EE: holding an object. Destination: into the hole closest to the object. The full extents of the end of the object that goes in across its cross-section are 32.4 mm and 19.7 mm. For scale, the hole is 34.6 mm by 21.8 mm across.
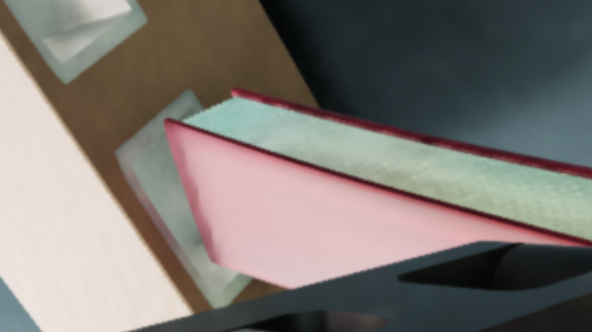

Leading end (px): (222,175)
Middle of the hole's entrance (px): (203,202)
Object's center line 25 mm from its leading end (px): (291,191)
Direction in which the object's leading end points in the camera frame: [-0.67, -0.17, 0.72]
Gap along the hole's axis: 6.4 mm
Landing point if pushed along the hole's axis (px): (203,178)
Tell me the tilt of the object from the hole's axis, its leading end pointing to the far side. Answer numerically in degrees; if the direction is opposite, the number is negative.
9
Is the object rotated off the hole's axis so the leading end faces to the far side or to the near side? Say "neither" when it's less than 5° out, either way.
Far side
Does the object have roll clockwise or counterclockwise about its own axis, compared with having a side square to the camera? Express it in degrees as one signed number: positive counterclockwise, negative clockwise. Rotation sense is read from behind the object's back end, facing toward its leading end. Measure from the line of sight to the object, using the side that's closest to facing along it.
35
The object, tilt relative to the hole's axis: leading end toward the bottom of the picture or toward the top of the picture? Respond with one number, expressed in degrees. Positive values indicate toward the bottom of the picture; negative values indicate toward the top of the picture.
-12
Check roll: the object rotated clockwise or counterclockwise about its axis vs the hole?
Clockwise
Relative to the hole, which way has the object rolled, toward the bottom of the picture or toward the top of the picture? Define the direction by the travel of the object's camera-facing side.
Up
